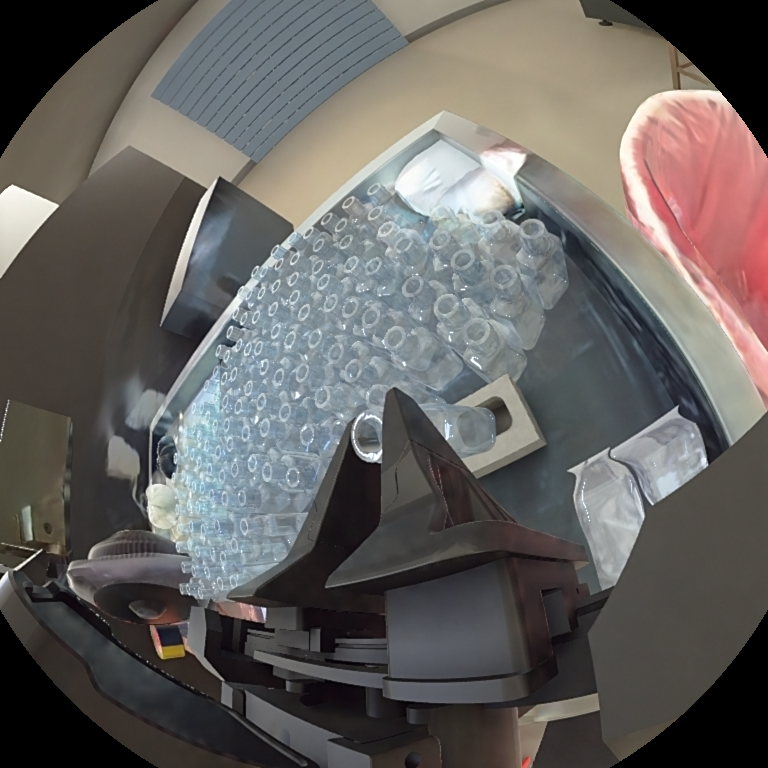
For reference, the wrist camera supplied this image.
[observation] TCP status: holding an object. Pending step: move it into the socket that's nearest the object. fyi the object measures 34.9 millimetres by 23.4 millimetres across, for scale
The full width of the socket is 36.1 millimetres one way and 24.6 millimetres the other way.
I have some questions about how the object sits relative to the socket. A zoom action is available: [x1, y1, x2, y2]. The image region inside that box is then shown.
[350, 310, 600, 560]
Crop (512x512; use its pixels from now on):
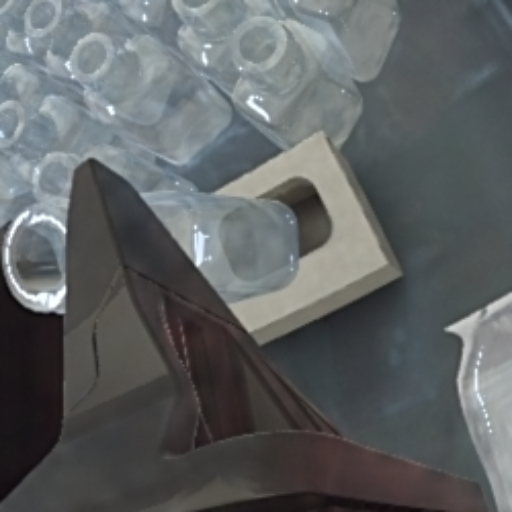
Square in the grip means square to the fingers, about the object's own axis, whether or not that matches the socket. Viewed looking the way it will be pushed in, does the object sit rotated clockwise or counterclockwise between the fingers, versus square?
clockwise
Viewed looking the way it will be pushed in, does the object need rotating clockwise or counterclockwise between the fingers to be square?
counterclockwise
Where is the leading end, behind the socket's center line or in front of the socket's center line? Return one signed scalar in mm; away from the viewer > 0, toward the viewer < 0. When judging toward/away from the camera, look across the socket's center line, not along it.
-3.2
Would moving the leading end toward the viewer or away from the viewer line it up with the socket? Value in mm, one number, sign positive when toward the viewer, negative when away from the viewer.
-3.2
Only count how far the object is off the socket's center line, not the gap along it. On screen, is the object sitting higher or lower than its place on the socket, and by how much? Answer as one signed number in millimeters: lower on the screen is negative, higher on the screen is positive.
-8.3 mm
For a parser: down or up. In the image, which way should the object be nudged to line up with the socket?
up
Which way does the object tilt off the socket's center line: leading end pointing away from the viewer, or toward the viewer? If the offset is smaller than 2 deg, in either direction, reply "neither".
neither
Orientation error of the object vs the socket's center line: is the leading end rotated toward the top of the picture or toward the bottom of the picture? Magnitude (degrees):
up, 8.6 deg
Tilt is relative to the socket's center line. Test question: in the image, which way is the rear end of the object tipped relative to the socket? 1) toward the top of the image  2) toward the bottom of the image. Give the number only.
2
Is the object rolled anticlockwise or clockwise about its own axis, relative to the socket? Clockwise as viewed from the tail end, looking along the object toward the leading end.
clockwise
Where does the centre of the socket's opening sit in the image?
[273, 229]
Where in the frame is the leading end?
[240, 247]
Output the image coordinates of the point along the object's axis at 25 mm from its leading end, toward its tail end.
[198, 249]
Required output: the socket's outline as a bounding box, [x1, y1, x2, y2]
[218, 177, 333, 281]
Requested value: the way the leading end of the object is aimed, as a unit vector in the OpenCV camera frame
[0.63, 0.10, 0.77]
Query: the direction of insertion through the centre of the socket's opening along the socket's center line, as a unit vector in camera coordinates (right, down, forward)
[0.58, 0.24, 0.78]
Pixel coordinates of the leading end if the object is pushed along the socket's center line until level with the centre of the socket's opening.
[273, 257]
